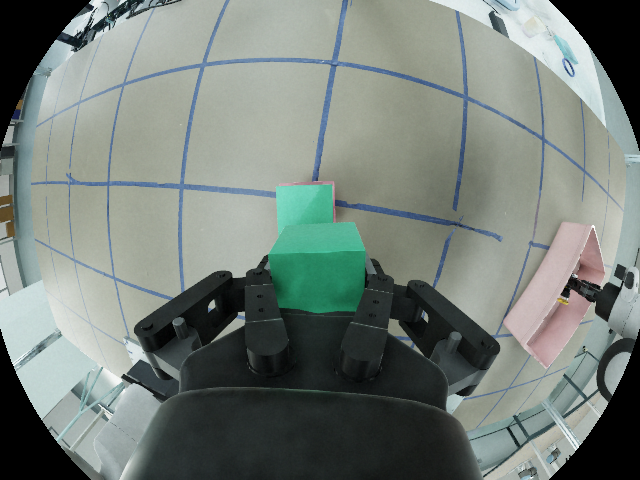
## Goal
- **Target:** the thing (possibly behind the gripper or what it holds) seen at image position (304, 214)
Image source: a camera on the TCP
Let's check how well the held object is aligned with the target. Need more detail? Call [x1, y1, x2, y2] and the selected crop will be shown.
[190, 190, 410, 410]
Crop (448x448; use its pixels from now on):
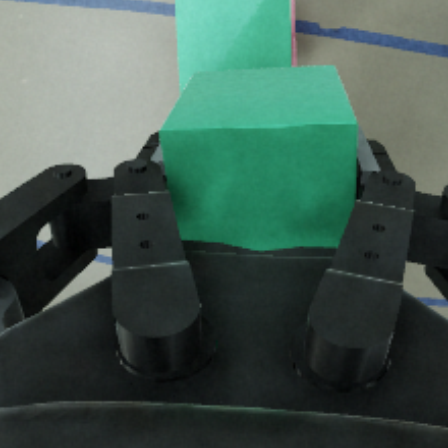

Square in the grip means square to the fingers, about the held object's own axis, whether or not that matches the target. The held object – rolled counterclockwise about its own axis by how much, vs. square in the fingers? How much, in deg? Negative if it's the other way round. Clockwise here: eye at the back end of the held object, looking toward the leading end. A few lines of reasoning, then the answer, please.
Across its leading end, its midline runs from (200, 133) to (335, 127)
Square in the fingers, that would run from (199, 127) to (335, 133)
So it's rolled about 6° counterclockwise
Answer: 6

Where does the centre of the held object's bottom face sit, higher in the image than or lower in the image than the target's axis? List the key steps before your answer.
Leading end at (267, 130), target at (233, 50)
Gap along the axis ≈ 30.8 mm
Pushed straight on, it lands at (269, 109)
Its miss has a component of 59.4 px down in the image
Scale that way ≈ 2.36 px/mm
Offset = 59.4 / 2.36 = 25.2 mm
Answer: Lower

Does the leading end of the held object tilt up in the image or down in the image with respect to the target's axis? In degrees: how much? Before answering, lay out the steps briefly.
Leading end at (267, 130)
50 mm back along its center line: (262, 208)
If it were straight, that would be at (262, 187)
The difference has a component of 21.7 px down in the image
At about 3.48 px/mm, that's 21.7 / 3.48 = 6.2 mm
Its back end leans asin(6.2 / 50) = 7° that way, so its leading end points up in the image
Answer: Up, 7°

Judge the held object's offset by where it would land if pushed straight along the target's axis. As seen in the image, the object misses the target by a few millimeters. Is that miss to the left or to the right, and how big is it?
To the right, 15.0 mm

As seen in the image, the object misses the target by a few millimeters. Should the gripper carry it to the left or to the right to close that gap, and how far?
To the left, 15.0 mm

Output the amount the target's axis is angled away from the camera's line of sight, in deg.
9°

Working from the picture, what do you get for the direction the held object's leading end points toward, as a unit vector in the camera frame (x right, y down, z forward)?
[0.03, -0.35, 0.94]

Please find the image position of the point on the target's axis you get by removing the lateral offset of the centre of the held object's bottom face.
(224, 61)

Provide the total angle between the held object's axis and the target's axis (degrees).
7°
